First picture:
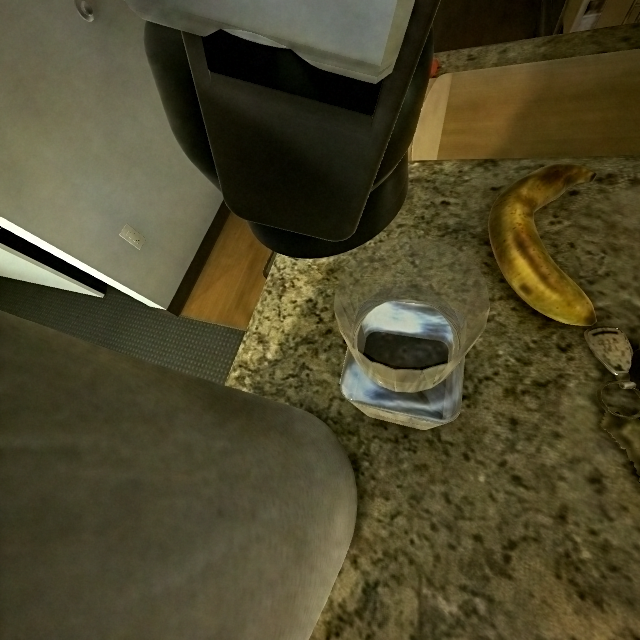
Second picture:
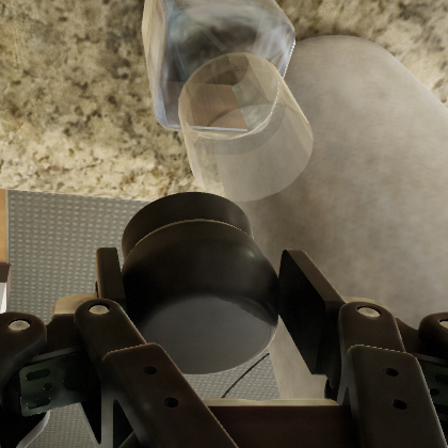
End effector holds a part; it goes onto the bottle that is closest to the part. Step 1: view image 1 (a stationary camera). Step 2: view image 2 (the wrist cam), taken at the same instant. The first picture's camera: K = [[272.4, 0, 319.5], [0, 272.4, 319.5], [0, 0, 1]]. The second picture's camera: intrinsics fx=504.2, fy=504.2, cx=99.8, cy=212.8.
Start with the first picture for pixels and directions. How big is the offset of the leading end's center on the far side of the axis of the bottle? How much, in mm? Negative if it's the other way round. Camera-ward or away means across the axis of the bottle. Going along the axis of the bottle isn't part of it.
28.9
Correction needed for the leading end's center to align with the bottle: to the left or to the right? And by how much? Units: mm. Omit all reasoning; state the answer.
18.6 mm right
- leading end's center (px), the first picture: x=322, y=190
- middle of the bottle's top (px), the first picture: x=405, y=295
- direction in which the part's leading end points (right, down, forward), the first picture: [0.23, 0.38, 0.90]
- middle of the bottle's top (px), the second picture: x=251, y=157
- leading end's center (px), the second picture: x=186, y=242
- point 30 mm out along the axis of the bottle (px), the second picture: x=272, y=211
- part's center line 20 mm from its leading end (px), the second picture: x=193, y=283
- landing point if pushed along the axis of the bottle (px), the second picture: x=180, y=209
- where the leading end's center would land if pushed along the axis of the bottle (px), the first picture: x=335, y=233
